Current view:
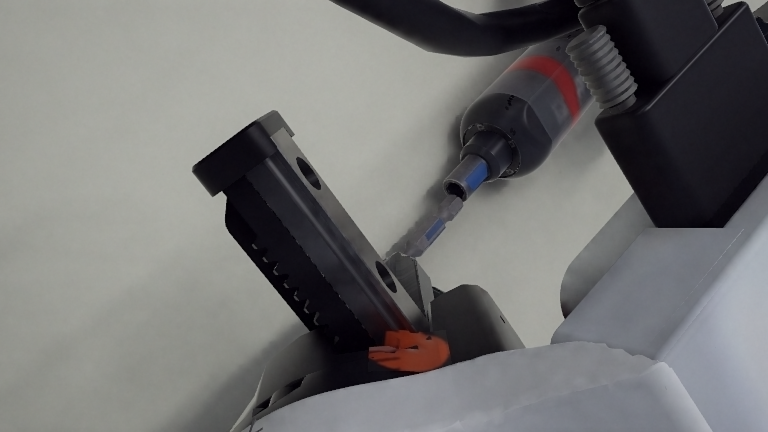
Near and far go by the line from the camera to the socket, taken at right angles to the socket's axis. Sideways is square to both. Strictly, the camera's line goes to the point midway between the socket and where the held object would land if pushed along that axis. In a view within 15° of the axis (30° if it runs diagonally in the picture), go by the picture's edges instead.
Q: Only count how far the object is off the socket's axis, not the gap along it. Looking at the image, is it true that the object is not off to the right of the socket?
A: No
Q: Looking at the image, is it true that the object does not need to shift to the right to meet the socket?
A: Yes
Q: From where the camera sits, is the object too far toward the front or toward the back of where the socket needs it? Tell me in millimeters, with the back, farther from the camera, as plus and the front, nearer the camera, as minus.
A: +1.6 mm
